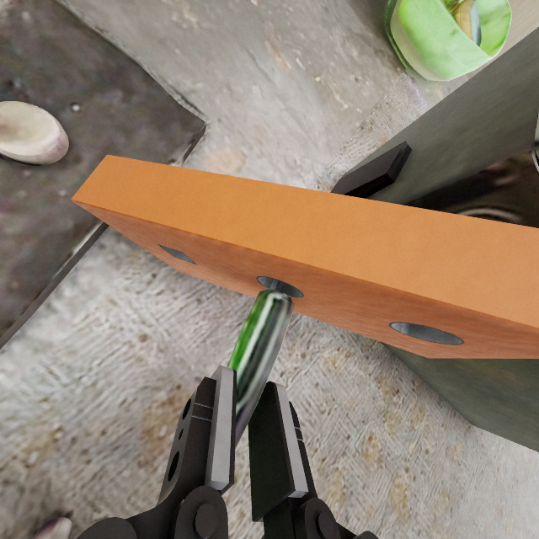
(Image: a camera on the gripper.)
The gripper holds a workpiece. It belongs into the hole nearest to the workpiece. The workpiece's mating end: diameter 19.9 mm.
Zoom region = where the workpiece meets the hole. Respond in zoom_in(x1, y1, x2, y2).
zoom_in(200, 250, 380, 430)
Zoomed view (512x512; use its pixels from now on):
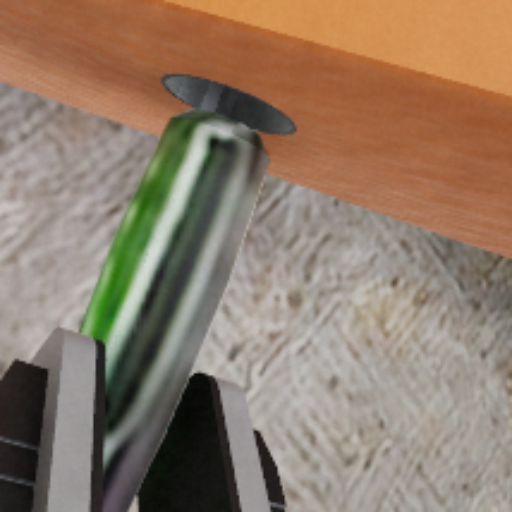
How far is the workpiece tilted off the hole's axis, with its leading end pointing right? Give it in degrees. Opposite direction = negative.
1
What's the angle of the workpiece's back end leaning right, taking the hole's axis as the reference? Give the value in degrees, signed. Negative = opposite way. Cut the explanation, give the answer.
-1
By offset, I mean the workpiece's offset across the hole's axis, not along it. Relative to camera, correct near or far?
Near
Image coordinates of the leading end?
(225, 124)
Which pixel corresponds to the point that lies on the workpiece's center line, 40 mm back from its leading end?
(135, 351)
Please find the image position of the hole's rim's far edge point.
(222, 119)
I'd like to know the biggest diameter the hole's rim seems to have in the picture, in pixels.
134 px
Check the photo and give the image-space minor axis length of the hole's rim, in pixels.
32 px
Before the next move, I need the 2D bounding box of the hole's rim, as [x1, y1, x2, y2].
[166, 76, 290, 133]
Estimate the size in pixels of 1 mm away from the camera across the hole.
1.4
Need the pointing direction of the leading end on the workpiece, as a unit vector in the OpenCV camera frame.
[0.38, -0.88, 0.29]
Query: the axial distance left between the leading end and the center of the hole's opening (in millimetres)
3 mm
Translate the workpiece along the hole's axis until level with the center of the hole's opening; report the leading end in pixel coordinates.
(230, 111)
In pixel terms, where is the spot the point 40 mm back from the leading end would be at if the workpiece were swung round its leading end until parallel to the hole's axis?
(139, 353)
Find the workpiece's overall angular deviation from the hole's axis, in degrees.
1°
